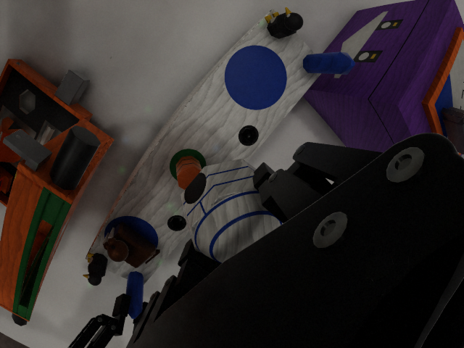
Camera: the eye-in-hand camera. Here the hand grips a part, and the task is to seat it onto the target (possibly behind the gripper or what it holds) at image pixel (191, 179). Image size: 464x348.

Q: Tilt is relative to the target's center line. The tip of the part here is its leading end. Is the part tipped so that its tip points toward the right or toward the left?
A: Its tip points toward the left.

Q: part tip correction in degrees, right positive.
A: 4

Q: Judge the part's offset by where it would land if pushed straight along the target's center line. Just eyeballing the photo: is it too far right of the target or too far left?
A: It's too far right.

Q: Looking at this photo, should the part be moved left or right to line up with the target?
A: It should be moved left.

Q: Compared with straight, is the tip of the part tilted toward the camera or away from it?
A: The tip is tilted 13° toward the camera.

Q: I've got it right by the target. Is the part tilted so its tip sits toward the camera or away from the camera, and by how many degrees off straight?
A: Tip toward the camera, 13°

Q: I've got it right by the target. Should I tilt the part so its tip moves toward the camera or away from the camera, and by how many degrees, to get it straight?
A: Tip away from the camera, 13°
